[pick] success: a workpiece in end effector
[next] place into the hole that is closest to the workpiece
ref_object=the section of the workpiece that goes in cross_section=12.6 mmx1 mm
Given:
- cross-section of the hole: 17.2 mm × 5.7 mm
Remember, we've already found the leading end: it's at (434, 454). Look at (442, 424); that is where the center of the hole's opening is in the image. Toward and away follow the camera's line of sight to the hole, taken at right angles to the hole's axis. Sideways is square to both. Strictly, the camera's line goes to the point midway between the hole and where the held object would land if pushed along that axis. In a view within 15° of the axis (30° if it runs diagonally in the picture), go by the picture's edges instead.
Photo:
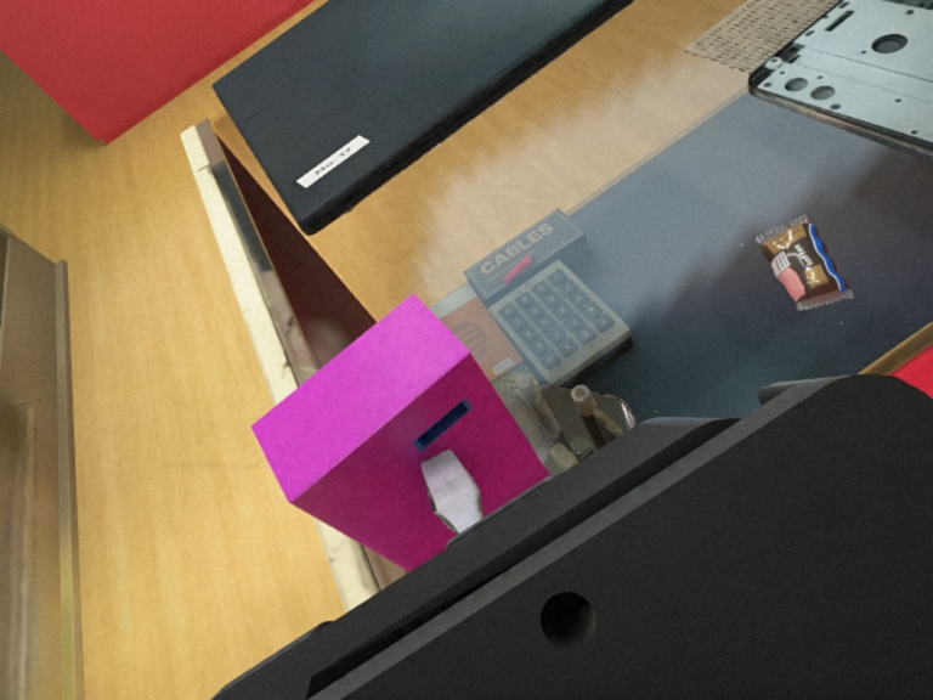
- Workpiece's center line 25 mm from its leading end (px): (469, 523)
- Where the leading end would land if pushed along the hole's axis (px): (431, 450)
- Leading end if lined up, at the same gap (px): (446, 428)
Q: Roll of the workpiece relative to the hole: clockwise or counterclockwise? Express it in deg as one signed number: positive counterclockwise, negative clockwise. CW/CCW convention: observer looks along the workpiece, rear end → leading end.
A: -7
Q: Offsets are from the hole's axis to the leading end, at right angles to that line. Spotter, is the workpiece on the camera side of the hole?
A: No
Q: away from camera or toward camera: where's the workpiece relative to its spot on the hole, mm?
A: away from camera, 7 mm
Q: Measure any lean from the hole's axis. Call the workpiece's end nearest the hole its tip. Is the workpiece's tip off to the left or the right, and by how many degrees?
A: The right, 9°
